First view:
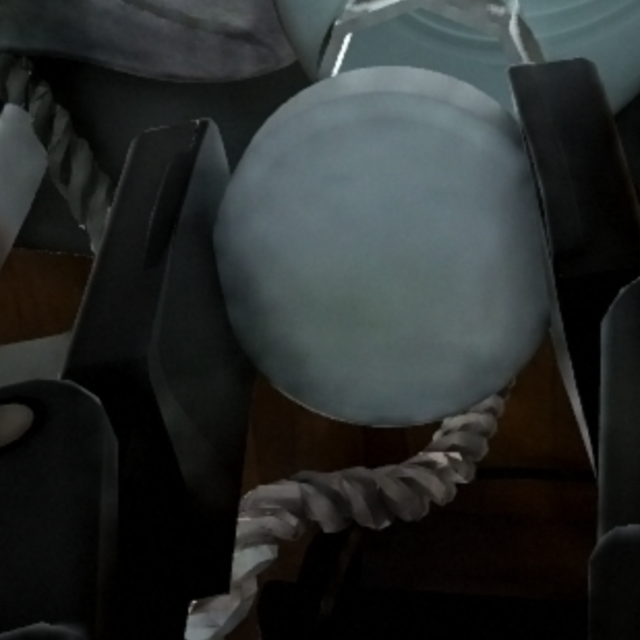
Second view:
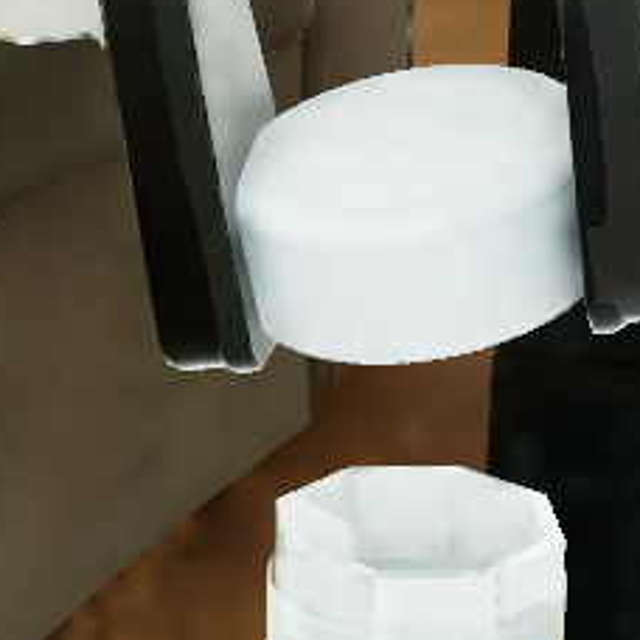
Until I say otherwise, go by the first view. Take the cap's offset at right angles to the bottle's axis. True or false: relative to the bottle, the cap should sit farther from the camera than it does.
False
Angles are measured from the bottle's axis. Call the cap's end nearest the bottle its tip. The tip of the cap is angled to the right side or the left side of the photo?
It is angled to the left side.
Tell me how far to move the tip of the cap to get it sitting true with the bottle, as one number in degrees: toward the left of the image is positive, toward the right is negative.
-3.4°
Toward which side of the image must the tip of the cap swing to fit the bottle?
Right
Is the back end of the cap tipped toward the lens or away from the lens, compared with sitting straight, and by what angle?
Toward the lens, 14.3°
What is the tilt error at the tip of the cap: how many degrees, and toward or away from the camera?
14.3° away from the camera
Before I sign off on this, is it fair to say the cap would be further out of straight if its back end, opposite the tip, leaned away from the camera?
No
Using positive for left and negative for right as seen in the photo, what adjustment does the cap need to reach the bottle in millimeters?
+0.6 mm
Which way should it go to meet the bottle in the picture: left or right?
Left
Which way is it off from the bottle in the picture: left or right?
Right
